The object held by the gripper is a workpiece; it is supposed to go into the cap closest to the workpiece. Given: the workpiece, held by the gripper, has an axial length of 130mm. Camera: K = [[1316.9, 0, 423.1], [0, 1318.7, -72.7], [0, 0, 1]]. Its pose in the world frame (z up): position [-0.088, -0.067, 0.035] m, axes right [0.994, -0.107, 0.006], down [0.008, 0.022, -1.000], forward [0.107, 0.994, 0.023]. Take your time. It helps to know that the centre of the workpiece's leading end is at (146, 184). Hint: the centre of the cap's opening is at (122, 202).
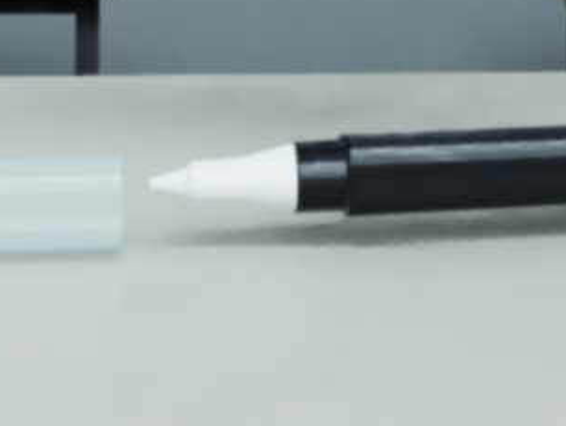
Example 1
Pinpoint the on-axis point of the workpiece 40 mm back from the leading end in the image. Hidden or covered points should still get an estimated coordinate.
(474, 169)

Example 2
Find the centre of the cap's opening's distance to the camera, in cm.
16.4 cm

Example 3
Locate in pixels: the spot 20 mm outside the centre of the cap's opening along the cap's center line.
(290, 198)

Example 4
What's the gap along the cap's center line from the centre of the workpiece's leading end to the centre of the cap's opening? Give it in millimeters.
3 mm

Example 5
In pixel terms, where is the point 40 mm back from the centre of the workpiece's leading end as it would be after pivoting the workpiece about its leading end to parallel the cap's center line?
(476, 177)

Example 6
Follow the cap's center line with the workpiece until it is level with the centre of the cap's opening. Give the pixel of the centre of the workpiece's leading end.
(122, 184)

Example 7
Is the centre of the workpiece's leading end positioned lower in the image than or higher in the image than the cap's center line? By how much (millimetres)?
higher, 2 mm

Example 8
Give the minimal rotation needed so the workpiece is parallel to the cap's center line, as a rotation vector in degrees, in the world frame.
[0, 1, -1]

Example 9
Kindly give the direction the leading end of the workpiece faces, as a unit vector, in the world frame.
[-0.99, -0.12, -0.01]

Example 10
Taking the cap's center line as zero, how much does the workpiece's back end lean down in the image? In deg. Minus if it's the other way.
-1.3

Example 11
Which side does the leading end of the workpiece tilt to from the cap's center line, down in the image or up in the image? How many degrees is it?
down, 1.3°
